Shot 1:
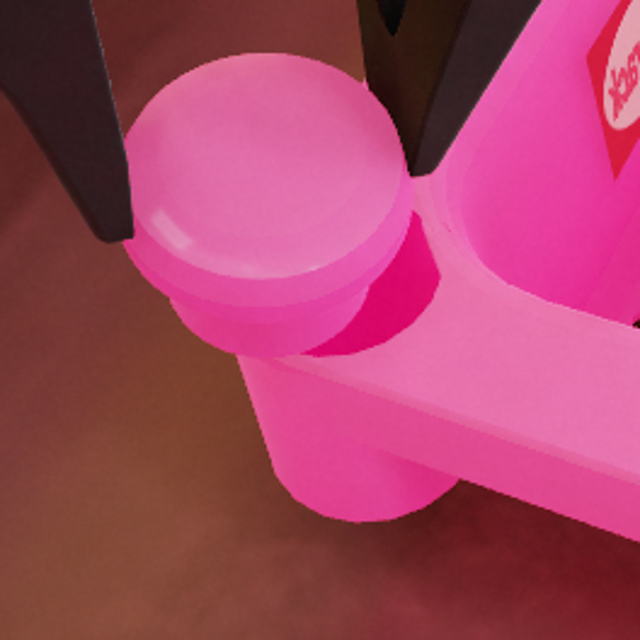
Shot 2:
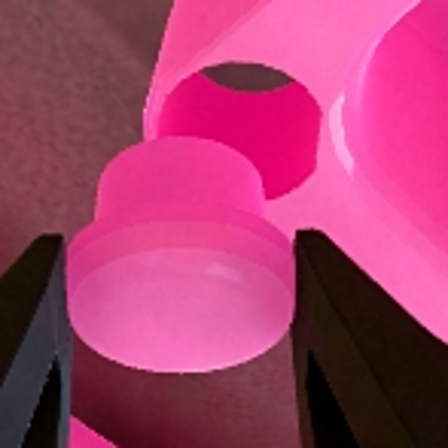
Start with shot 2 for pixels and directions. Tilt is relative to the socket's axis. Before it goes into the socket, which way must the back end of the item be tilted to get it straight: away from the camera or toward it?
The back end must be tilted 10° toward the camera.

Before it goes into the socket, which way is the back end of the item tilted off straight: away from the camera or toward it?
The back end is tilted 10° away from the camera.

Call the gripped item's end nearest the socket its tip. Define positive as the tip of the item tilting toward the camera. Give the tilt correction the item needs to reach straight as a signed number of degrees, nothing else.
-10

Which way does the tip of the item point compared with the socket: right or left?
Left

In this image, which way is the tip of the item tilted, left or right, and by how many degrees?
Left, 7 degrees

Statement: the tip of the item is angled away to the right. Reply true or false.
false

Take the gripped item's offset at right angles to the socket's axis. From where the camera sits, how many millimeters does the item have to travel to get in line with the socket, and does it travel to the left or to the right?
7.2 mm, to the right

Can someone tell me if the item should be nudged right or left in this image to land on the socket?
It should be nudged right.

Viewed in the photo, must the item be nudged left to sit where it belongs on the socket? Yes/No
No

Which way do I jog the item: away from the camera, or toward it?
toward
